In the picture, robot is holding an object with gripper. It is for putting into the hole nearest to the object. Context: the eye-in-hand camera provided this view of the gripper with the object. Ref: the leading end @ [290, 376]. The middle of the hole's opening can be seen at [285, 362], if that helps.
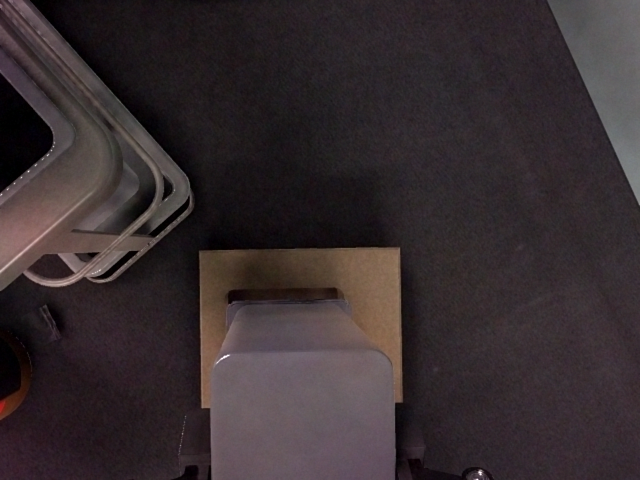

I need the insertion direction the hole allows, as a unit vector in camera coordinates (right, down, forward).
[-0.08, 0.01, 1.00]

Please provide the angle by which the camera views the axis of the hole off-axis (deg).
10°

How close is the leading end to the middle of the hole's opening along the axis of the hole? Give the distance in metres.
Hard to tell from nearly end-on: about 0.0130 to 0.0440 m. A look from the side would settle it.

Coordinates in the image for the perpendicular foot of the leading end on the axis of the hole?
[287, 371]

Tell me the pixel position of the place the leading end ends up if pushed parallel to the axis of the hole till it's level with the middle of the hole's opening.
[288, 367]

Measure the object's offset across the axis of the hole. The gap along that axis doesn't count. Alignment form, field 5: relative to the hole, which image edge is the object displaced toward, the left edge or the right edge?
Right edge

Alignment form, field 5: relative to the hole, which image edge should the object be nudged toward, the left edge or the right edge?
Left edge

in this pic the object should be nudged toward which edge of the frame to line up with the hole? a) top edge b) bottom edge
a

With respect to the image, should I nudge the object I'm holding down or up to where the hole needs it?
up

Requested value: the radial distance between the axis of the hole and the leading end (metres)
0.0026 m

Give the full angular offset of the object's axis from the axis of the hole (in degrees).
0°
